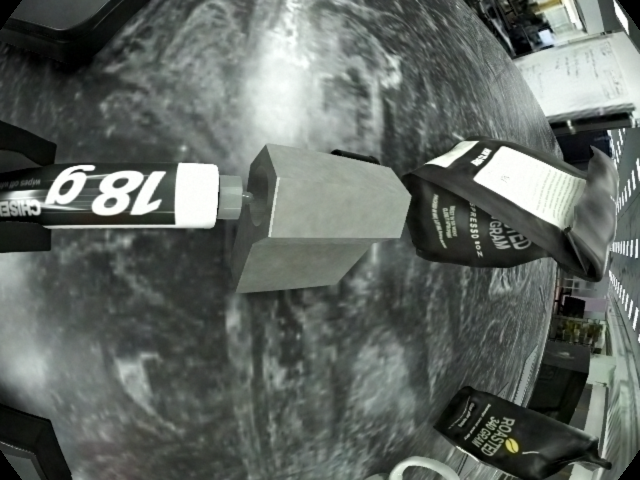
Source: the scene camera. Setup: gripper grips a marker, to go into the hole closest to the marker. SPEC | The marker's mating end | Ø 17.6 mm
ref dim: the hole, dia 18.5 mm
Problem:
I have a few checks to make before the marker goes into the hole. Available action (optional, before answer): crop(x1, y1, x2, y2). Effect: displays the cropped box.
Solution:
crop(40, 20, 400, 380)
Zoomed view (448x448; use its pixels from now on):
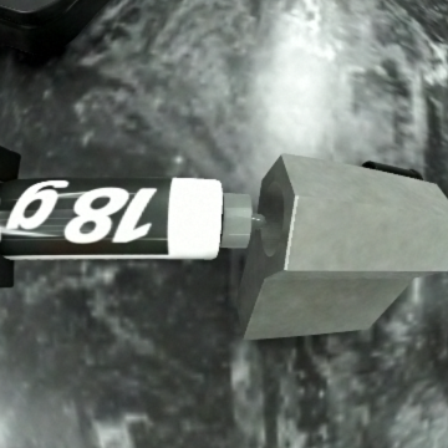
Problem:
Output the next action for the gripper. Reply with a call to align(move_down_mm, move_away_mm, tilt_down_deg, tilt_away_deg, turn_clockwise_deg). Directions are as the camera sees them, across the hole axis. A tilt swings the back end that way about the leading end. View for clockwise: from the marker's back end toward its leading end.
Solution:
align(-0.8, 4.1, -1, -3, 0)
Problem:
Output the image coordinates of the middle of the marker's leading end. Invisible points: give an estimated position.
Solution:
(265, 221)
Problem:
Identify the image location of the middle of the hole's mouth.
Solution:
(271, 218)
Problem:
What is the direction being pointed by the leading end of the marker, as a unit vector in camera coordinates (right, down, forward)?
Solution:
[0.88, 0.00, 0.47]
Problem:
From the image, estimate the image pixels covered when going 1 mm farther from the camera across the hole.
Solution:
1.2
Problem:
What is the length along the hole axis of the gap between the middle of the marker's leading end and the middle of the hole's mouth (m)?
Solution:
0.0026 m
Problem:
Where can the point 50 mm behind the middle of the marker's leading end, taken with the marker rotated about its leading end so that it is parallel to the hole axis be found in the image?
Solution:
(50, 216)
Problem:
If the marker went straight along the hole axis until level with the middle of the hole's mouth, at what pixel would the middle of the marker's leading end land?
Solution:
(275, 222)
